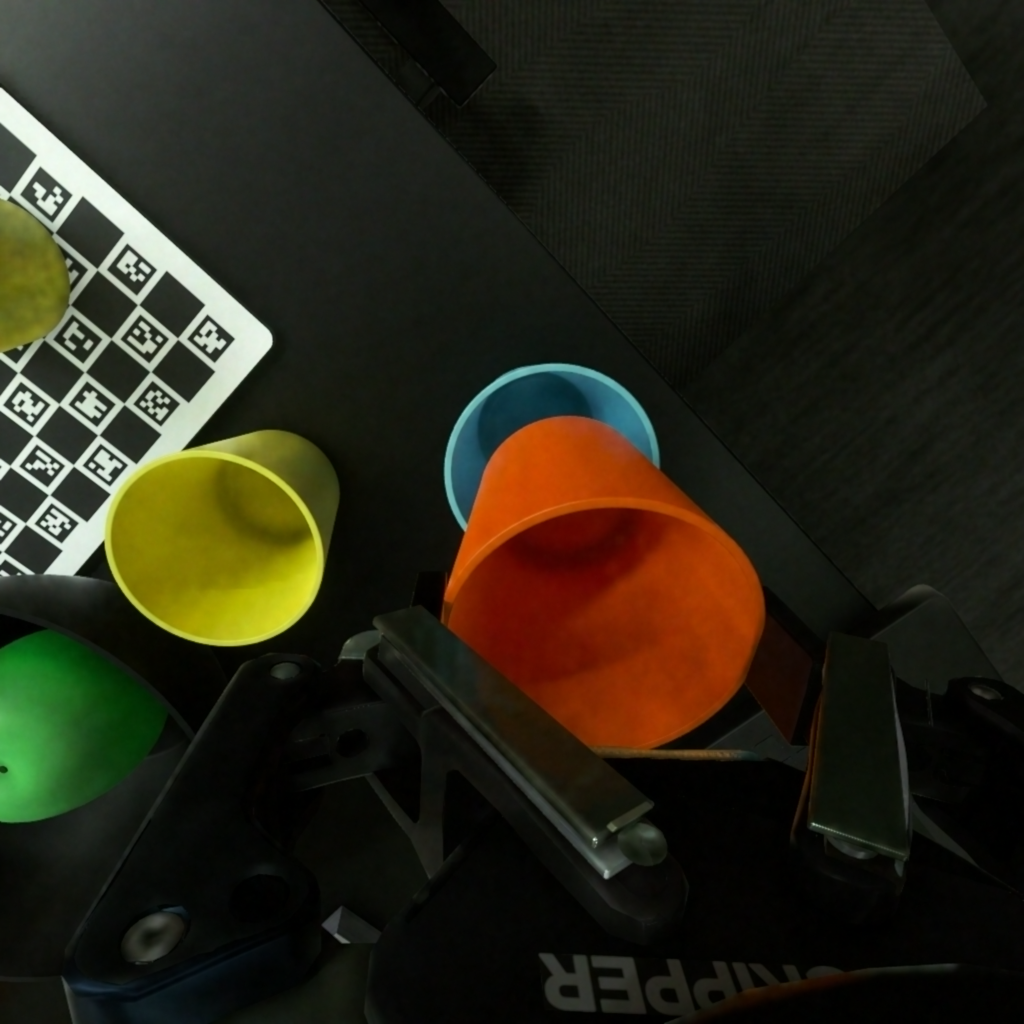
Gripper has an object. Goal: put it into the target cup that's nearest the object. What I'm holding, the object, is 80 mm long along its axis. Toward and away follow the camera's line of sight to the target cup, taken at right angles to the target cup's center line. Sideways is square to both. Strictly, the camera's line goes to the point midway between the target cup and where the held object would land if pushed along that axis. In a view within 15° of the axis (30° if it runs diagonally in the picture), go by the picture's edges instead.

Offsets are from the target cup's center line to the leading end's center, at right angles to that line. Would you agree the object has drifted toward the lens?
No
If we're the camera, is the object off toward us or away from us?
away from us
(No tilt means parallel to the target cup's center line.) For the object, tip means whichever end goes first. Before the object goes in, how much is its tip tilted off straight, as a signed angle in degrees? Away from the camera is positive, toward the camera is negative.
-7.5°
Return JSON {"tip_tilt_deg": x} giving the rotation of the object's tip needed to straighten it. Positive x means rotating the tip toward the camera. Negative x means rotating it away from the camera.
{"tip_tilt_deg": -7.5}
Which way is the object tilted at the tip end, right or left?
Right
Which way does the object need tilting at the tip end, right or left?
Left
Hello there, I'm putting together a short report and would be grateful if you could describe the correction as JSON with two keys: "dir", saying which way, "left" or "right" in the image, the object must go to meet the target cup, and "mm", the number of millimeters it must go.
{"dir": "left", "mm": 0.8}
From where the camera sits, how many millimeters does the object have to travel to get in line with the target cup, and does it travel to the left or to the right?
0.8 mm, to the left
